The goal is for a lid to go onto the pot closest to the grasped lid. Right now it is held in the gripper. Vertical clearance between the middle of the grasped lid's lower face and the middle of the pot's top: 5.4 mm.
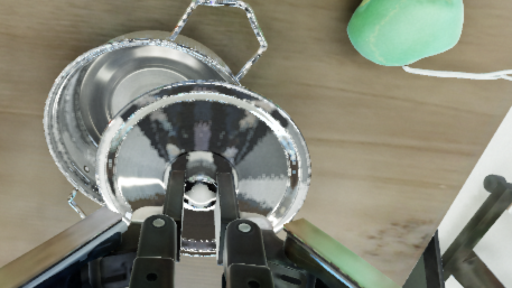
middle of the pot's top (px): x=149, y=142
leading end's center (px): x=200, y=177
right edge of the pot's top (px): x=257, y=156
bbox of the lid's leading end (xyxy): [95, 78, 310, 252]
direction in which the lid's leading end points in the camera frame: [0.07, -0.48, 0.87]
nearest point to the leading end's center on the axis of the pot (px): x=148, y=148
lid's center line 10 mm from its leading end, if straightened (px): x=200, y=191
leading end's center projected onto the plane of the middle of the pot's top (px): x=201, y=170
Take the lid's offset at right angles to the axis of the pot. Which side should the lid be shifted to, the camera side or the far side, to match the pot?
The camera side, 12.2 mm.
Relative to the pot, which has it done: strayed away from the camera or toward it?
away
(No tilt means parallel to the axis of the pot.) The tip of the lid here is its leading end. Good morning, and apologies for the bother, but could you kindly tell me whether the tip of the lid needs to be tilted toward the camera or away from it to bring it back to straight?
Toward
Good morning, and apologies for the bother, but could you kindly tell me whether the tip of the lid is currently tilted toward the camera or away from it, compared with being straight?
Away
